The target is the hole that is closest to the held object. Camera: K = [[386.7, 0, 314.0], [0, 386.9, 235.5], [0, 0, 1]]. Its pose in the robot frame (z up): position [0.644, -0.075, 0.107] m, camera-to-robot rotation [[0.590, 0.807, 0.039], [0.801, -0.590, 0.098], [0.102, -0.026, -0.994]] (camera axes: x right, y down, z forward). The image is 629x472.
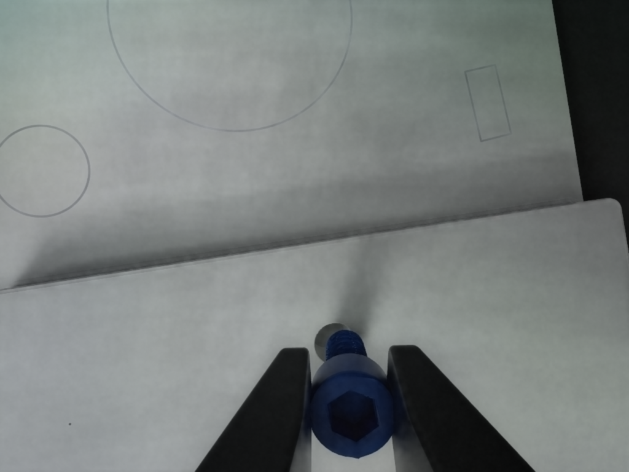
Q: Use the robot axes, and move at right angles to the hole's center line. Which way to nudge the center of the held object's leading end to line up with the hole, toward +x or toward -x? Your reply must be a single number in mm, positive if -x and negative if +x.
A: 1

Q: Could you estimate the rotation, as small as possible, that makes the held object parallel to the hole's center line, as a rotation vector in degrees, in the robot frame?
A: [-9, 2, 0]

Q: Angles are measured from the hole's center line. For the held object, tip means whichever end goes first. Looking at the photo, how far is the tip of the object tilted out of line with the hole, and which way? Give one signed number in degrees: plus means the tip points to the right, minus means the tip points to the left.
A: 8°

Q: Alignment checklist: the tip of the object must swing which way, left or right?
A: left

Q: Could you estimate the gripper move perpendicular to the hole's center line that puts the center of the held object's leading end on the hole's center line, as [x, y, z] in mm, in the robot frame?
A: [-1.1, -1.3, 0.0]

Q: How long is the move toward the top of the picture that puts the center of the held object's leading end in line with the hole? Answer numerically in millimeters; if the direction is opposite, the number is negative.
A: 0

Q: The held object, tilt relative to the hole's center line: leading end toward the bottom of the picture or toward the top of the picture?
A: Up

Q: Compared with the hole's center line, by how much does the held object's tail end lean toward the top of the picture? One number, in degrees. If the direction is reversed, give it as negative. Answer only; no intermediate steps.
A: -4

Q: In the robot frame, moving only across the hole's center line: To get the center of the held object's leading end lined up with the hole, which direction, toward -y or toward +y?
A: -y
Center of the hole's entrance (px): [334, 343]
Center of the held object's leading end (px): [345, 347]
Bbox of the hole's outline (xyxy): [314, 323, 354, 364]
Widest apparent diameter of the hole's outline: 41 px
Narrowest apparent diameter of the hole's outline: 39 px
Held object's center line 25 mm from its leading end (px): [351, 402]
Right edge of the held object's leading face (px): [364, 348]
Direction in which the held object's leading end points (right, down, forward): [0.04, -0.05, 1.00]
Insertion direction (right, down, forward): [-0.10, 0.03, 0.99]
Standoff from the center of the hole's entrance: 3 mm
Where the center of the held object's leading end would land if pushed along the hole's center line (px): [342, 343]
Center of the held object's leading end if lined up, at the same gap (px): [337, 347]
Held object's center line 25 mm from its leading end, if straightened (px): [374, 390]
